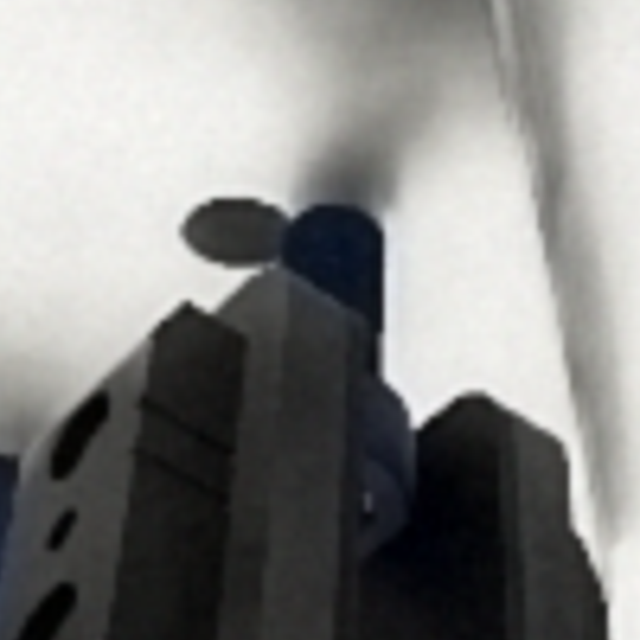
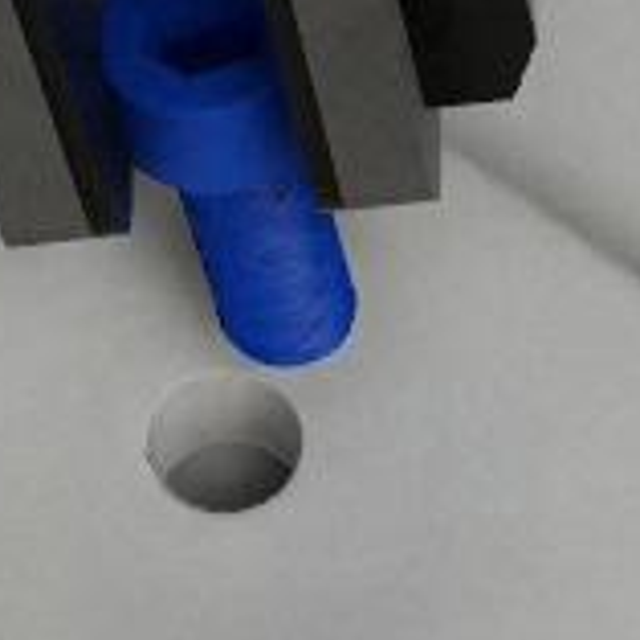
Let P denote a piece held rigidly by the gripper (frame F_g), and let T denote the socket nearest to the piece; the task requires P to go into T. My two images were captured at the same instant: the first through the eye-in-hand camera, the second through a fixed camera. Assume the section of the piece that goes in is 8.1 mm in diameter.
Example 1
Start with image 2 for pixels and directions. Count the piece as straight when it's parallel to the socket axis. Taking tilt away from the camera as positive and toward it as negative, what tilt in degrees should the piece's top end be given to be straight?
-9°
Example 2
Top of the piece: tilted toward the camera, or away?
Away
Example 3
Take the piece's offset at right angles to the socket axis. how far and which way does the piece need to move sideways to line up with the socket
4.3 mm left
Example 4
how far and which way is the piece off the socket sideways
4.3 mm right
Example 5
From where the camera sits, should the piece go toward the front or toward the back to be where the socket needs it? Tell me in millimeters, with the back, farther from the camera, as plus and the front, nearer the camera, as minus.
-6.7 mm
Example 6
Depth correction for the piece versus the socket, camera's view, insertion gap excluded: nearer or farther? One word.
nearer
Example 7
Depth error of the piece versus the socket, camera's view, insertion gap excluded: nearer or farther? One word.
farther
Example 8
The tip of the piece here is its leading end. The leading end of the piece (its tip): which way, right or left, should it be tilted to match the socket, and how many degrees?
Left, 8°
